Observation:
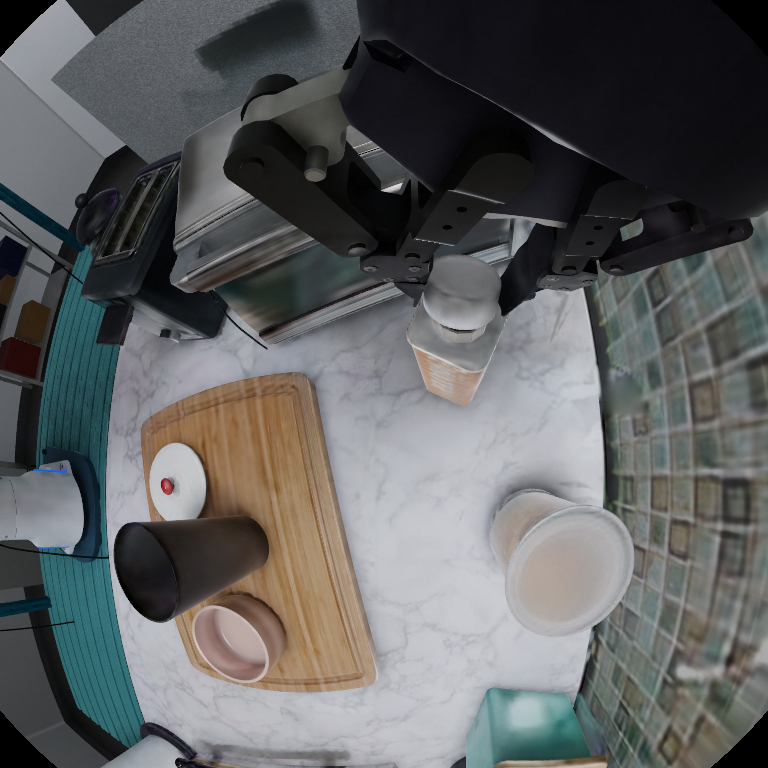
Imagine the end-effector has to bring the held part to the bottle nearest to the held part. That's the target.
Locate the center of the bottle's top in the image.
[461, 306]
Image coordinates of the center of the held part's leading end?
[459, 304]
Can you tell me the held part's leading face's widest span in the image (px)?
74 px
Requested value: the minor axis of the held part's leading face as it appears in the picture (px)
49 px
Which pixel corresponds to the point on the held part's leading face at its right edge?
[496, 309]
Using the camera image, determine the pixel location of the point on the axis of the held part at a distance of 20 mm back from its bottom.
[464, 276]
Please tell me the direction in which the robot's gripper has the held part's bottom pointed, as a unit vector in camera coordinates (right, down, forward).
[0.03, 0.56, 0.83]
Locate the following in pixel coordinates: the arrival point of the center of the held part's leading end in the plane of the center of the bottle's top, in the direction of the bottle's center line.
[459, 316]
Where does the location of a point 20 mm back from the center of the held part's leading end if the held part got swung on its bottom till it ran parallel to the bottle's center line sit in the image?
[460, 287]
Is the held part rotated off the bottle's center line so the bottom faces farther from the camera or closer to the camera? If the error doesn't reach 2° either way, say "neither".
Closer
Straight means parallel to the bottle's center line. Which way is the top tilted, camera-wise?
Away from the camera.
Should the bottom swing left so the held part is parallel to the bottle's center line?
No
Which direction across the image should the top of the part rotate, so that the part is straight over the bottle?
Left
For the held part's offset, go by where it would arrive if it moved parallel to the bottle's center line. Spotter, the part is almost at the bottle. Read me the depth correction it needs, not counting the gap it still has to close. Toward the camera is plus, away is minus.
-6.5 mm
